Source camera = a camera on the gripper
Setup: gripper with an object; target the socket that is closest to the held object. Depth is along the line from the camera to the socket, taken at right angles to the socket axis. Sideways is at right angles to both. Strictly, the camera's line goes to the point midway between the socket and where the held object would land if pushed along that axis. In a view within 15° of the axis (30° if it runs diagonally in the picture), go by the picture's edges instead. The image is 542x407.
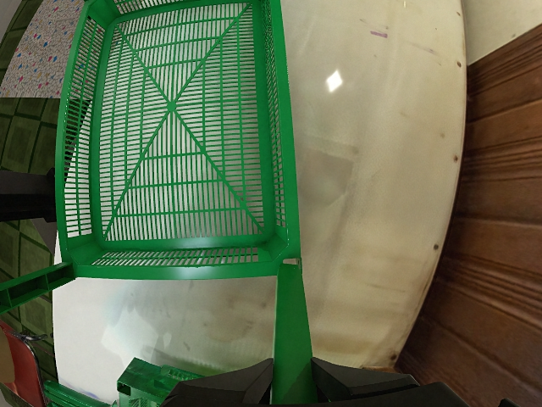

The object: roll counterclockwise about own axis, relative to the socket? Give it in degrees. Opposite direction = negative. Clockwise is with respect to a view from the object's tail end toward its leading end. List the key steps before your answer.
Across its leading end, its midline runs from [279, 270] to [296, 272]
Matched to the socket, that would run from [279, 272] to [297, 271]
So it's rolled about 10° clockwise
=> -10
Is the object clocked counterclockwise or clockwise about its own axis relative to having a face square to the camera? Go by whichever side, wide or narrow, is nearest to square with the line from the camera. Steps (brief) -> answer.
Across its leading end, its midline runs from [279, 270] to [296, 272]
Square to the camera, that would run from [279, 272] to [297, 271]
So it's rolled about 10° clockwise
=> Clockwise
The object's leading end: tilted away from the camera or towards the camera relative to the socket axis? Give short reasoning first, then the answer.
Leading end at [288, 271]
50 mm back along its center line: [289, 304]
If it were straight, that would be at [297, 291]
The difference has a component of 8.7 px away from the camera
At about 1.3 px/mm, that's 8.7 / 1.3 = 6.7 mm
Its tail end leans asin(6.7 / 50) = 8° that way, so its leading end points towards the camera
=> Towards
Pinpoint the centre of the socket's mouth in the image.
[292, 267]
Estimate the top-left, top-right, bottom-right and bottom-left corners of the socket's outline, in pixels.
[282, 259], [300, 257], [301, 274], [283, 276]
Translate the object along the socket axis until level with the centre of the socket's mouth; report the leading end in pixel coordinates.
[286, 267]
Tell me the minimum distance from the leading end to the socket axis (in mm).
5.4 mm
